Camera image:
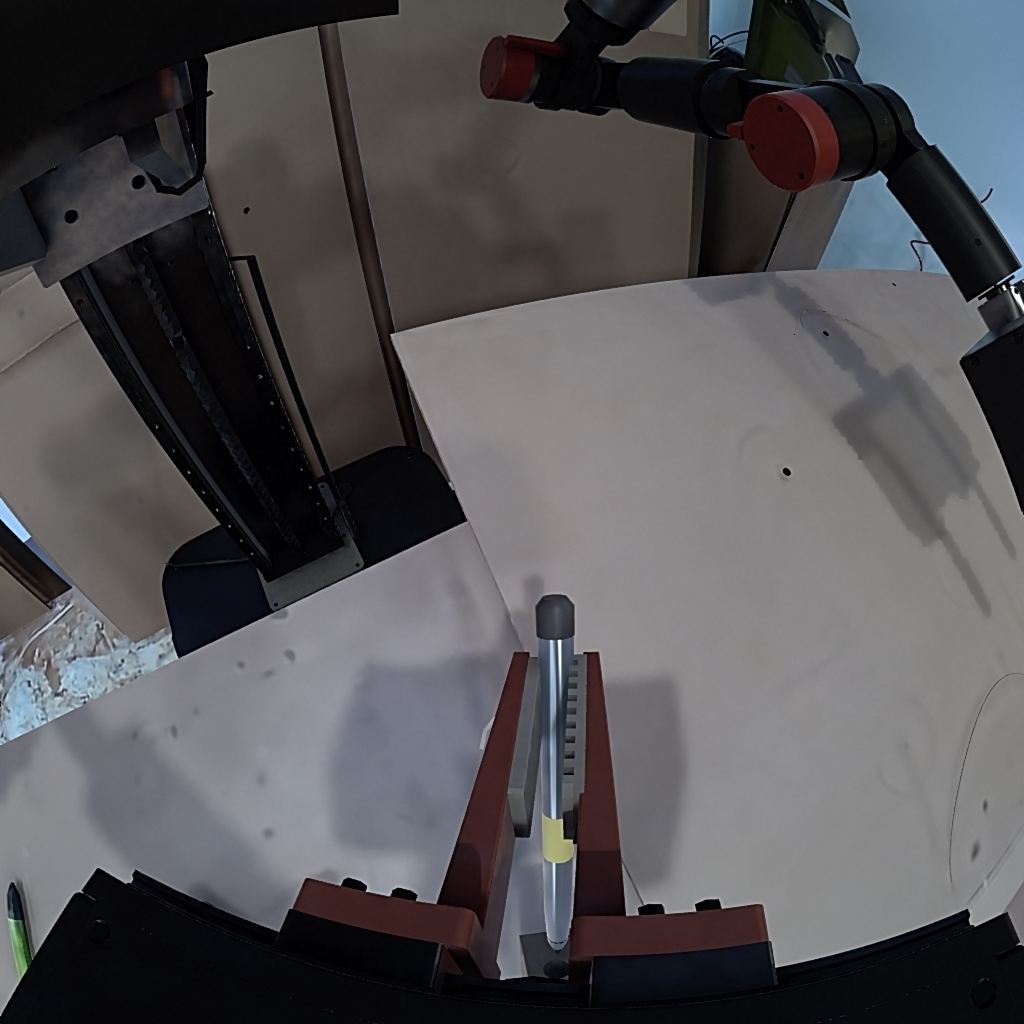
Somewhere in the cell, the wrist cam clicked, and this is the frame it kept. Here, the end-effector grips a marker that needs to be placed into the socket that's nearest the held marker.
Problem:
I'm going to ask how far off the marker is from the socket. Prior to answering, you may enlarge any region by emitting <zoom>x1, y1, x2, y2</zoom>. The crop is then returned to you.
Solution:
<zoom>490, 890, 610, 1010</zoom>
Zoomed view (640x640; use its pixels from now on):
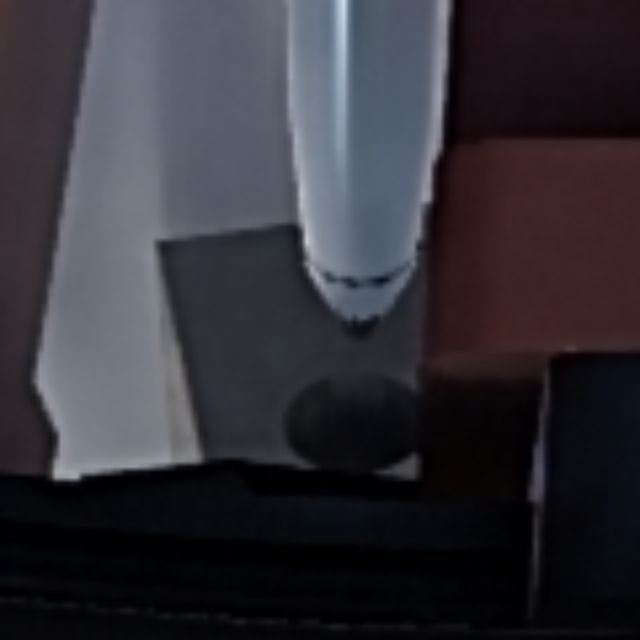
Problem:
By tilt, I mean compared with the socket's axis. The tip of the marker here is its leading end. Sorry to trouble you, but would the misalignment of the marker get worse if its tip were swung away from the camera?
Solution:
Yes
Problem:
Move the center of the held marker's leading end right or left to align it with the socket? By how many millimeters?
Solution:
0.4 mm left
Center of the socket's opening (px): (356, 423)
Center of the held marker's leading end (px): (360, 328)
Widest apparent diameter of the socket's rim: 151 px
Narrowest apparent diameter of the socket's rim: 101 px
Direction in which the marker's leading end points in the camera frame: [0.04, 1.00, 0.08]
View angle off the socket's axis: 38°
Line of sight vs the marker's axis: 36°
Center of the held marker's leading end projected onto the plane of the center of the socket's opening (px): (361, 423)
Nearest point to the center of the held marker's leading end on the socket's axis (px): (354, 327)
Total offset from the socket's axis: 0.4 mm
